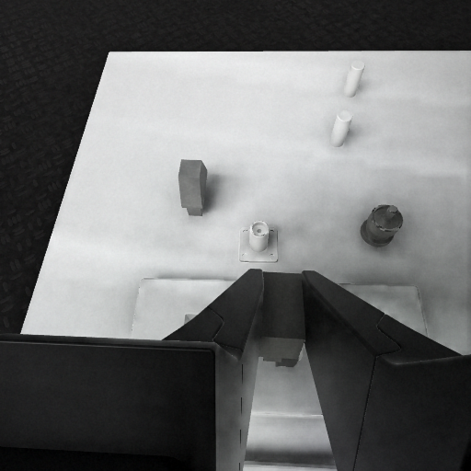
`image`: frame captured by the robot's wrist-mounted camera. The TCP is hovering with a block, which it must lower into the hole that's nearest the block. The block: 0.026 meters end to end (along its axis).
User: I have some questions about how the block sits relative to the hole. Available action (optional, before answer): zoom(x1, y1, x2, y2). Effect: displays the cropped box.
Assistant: zoom(190, 280, 320, 410)
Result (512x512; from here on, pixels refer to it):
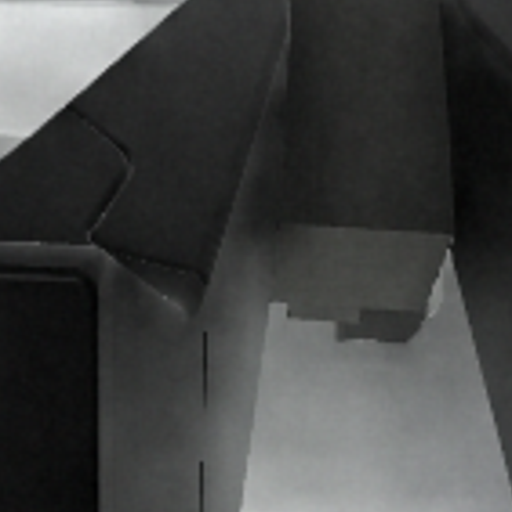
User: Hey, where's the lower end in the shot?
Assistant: (335, 228)
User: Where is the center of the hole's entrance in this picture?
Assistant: (387, 242)
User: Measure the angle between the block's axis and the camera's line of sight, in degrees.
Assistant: 22
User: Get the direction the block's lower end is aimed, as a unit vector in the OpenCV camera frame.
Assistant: [0.01, 0.62, 0.79]
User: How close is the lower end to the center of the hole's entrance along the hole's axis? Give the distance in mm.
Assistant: Hard to tell when looking along the axis: about 4 to 19 mm. A side view would settle it.
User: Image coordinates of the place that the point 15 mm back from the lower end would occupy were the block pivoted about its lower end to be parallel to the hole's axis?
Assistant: (348, 193)
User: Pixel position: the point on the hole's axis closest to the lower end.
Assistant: (404, 212)
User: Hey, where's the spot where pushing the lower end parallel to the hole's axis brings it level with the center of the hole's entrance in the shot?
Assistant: (324, 256)
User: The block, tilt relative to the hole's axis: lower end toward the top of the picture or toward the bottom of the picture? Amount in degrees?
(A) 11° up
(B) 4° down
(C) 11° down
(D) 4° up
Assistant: C
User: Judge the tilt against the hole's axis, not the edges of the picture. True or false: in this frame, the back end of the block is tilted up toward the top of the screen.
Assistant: True
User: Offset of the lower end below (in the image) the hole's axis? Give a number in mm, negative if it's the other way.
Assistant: 1.4
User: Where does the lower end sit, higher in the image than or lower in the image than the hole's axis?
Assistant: lower
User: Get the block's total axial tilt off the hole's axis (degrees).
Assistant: 11
